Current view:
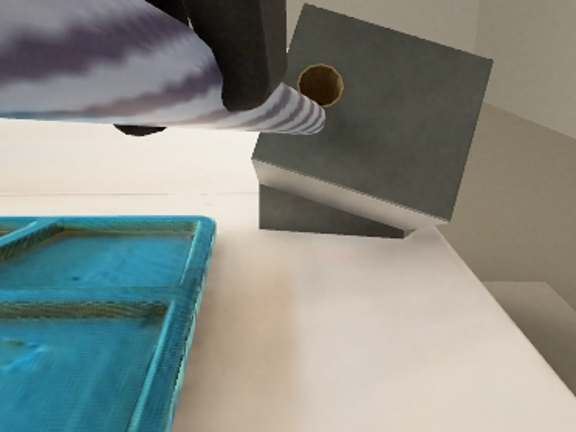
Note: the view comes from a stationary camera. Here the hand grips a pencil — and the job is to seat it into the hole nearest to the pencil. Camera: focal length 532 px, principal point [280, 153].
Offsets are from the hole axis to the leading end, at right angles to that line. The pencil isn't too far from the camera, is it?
No, it isn't.
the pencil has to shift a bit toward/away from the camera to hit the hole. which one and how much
away, 9 mm
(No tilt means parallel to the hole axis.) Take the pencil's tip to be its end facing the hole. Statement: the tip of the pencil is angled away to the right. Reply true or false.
true
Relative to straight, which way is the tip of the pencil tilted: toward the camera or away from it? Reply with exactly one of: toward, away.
away
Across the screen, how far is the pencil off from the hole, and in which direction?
1 mm to the left
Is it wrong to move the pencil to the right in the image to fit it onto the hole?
No
